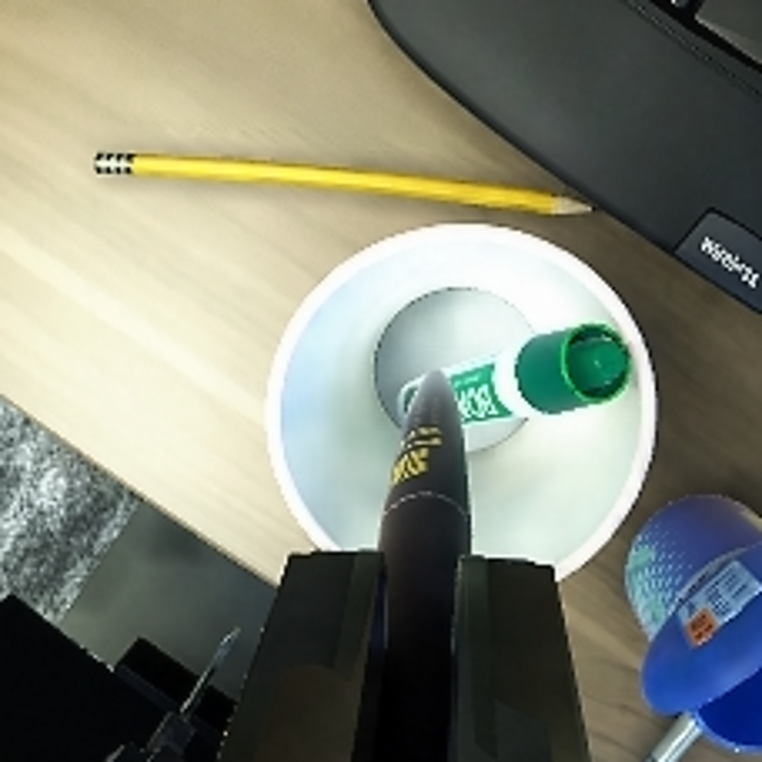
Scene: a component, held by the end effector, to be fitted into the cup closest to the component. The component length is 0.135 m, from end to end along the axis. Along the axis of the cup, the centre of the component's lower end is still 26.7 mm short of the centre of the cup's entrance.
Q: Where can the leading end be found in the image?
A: (436, 382)
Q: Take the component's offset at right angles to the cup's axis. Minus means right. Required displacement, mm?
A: -5.6 mm
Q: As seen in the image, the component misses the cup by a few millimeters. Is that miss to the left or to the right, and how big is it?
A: To the left, 5.6 mm
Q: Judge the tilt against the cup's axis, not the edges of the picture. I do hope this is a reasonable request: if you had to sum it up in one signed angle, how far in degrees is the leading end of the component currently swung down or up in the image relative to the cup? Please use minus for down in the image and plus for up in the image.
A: +8°
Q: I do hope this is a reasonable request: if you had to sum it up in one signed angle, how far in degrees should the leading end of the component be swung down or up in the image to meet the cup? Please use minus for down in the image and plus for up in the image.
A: -8°
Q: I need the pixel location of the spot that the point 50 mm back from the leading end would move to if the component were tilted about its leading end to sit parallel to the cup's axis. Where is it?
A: (429, 426)
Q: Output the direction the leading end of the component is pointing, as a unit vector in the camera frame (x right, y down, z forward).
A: [0.08, -0.31, 0.95]
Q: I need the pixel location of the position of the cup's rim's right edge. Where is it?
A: (644, 425)
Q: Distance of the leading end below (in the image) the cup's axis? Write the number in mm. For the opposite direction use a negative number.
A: -12.1
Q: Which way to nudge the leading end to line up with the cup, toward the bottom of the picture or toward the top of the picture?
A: Down
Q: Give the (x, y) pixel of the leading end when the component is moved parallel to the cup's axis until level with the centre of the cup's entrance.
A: (438, 368)
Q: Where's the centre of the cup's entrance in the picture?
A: (462, 422)
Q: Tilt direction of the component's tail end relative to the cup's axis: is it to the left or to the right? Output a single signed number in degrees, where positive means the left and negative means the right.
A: 0
